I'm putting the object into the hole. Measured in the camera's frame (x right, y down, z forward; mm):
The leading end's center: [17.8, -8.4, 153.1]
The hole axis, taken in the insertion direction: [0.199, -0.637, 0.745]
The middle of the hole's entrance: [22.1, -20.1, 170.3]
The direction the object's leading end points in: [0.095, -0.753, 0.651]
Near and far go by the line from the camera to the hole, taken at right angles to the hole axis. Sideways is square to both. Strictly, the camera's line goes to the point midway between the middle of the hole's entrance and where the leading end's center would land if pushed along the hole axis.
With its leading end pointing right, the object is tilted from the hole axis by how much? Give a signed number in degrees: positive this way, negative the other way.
-6.5
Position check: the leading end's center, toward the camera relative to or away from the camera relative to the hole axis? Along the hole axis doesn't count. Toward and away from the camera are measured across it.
toward
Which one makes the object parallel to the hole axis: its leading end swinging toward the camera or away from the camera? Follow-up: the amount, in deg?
away, 8.2 deg
